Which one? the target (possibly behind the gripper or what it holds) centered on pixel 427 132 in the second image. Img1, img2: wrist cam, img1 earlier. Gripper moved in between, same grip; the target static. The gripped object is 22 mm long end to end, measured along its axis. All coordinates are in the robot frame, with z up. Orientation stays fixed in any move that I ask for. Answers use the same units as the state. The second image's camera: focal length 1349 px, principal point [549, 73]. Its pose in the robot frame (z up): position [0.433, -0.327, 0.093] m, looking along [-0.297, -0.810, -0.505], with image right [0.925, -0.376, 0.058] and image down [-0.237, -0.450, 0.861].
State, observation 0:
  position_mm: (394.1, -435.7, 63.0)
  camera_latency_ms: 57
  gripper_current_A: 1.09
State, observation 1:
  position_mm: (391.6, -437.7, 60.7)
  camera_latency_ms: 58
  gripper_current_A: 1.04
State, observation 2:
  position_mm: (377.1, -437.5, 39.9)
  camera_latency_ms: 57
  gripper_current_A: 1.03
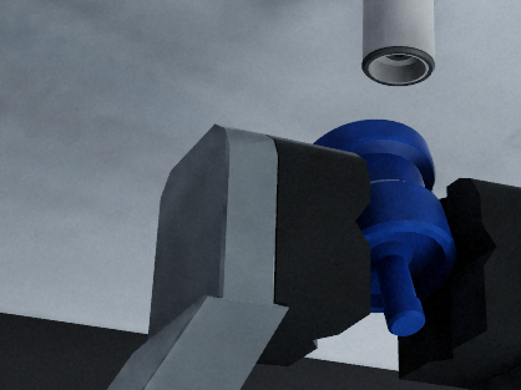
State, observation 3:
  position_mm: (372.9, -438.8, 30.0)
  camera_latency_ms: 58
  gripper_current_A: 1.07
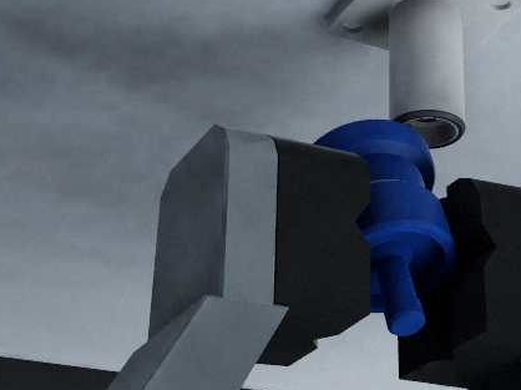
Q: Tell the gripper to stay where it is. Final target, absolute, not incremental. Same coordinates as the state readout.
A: (372.9, -438.8, 30.0)

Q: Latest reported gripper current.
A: 1.07 A
